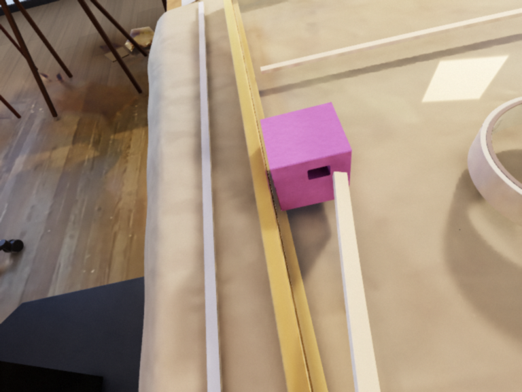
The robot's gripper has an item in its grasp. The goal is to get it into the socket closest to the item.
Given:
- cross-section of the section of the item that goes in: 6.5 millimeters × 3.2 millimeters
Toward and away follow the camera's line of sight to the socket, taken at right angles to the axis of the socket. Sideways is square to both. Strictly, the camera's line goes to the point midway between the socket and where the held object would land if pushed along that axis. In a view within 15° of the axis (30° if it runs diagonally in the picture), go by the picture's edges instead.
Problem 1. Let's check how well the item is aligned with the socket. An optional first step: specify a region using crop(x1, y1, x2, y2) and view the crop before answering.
crop(280, 100, 390, 210)
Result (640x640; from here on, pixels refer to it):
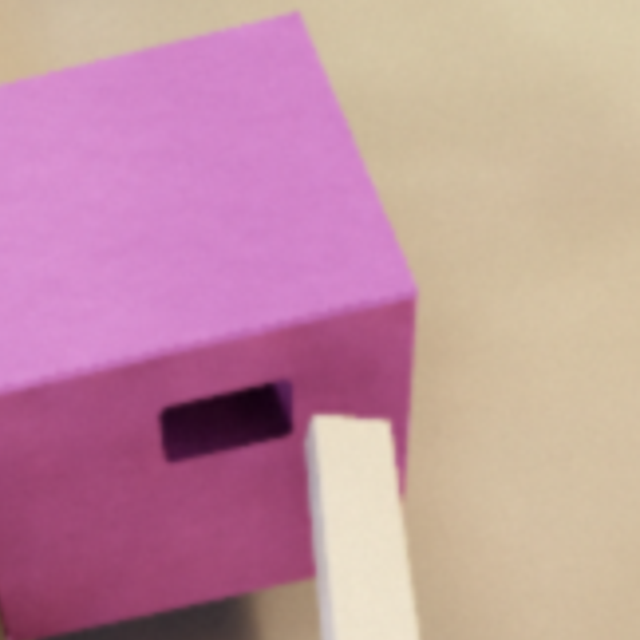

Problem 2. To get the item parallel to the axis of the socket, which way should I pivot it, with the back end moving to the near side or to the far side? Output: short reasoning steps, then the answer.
If it were straight, the item would be seen about 54° from end-on
It's seen about 44° from end-on
Its back end leans 54 - 44 = 10° to the near side, so its leading end points to the far side
Answer: far side

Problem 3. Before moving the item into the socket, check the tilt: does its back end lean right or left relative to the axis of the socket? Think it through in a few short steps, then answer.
Leading end at [346, 432]
10 mm back along its center line: [362, 527]
If it were straight, that would be at [385, 536]
The difference has a component of 19.2 px left
At about 14.25 px/mm, that's 19.2 / 14.25 = 1.3 mm
Its back end leans asin(1.3 / 10) = 7° that way, so its leading end points right
Answer: left

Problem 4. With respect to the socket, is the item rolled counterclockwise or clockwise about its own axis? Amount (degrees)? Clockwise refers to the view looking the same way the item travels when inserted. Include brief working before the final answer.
Across its leading end, its midline runs from [307, 429] to [386, 434]
Matched to the socket, that would run from [306, 436] to [387, 427]
So it's rolled about 14° clockwise
Answer: clockwise, 14 deg

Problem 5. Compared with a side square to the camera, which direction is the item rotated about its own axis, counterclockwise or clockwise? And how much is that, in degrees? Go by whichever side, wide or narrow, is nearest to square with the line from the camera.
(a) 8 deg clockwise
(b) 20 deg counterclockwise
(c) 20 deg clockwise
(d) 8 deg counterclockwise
c

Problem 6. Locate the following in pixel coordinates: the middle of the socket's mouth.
[226, 422]

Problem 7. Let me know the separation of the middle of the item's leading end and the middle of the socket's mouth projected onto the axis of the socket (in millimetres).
7.2 mm

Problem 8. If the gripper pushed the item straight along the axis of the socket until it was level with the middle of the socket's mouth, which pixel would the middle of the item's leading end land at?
[321, 362]

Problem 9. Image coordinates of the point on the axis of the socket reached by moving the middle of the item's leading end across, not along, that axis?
[248, 491]

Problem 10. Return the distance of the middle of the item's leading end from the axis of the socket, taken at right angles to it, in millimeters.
9.0 mm
